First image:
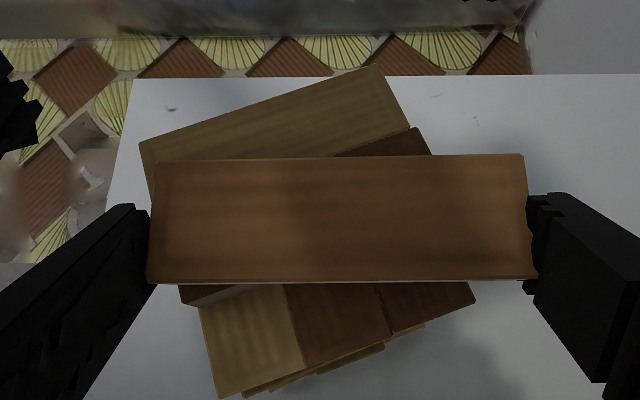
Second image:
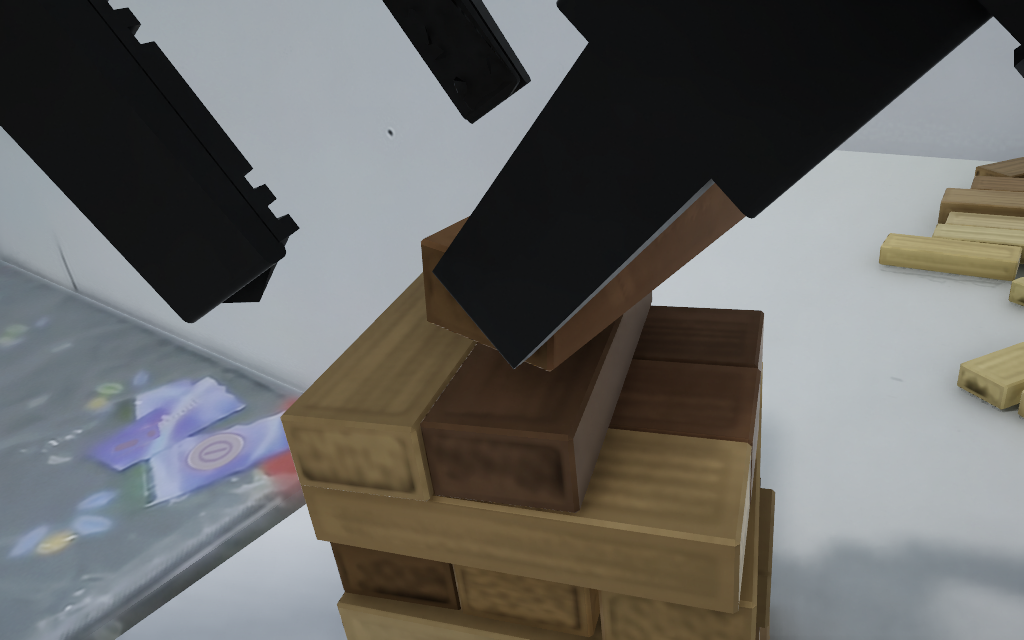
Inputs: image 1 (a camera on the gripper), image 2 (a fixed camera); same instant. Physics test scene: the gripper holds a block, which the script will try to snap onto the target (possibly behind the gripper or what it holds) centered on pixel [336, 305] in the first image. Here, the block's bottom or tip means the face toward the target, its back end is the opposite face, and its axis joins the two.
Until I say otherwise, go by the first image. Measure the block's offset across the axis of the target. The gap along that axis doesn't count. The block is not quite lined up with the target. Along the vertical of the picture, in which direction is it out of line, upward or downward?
Upward
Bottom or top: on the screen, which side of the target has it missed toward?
top
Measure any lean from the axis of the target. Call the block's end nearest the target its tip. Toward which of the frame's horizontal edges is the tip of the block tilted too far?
Toward the top edge
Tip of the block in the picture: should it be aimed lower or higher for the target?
lower
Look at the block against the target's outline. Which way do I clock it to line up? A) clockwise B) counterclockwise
B
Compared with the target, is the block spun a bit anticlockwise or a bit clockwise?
clockwise
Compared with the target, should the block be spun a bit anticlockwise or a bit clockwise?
anticlockwise
